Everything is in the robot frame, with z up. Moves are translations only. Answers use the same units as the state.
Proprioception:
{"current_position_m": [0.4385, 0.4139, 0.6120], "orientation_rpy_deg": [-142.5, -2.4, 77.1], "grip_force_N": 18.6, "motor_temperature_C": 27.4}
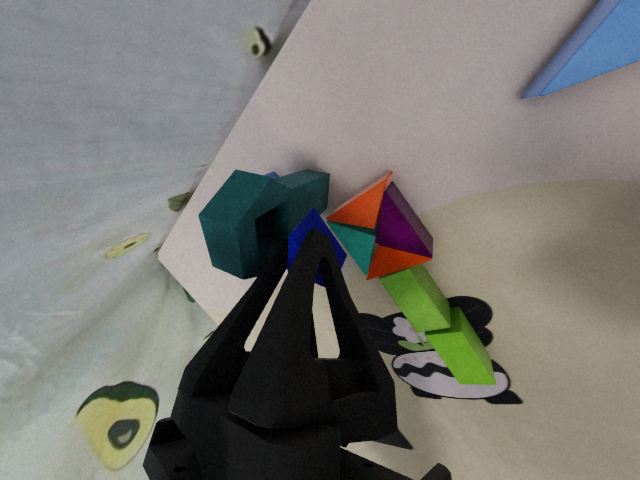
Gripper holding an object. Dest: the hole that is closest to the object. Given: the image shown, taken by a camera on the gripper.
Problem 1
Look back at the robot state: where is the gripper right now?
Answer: [0.4385, 0.4139, 0.6120]
